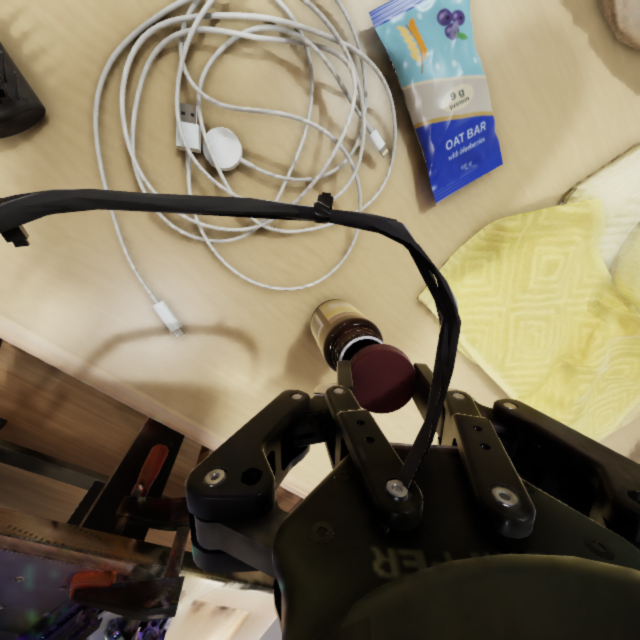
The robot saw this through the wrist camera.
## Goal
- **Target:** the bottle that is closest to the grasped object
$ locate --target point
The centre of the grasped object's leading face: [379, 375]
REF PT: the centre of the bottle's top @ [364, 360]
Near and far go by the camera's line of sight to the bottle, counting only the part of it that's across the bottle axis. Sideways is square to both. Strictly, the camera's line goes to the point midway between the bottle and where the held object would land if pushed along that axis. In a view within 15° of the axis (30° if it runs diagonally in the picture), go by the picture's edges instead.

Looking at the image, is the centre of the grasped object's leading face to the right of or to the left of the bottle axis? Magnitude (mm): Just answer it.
2 mm right
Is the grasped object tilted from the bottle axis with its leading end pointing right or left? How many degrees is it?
8° right
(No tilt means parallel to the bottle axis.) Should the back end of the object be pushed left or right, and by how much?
Right, 8°
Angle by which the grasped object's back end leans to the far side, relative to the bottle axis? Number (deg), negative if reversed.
-12
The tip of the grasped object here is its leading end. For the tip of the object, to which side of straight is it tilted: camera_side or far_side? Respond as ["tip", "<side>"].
["tip", "far_side"]
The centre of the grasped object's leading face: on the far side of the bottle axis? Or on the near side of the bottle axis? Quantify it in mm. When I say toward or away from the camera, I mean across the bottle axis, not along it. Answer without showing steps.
3 mm to the far side
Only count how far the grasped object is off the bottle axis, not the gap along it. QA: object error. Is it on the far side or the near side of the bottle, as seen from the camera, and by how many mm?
Far side, 3 mm
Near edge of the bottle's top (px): [349, 342]
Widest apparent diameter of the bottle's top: 52 px
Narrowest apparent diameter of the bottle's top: 44 px
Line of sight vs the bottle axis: 33°
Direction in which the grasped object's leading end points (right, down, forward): [0.05, -0.23, 0.97]
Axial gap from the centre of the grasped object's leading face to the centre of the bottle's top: 17 mm
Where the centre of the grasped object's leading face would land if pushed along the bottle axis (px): [368, 362]
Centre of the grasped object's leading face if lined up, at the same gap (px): [374, 373]
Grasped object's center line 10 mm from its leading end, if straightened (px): [385, 383]
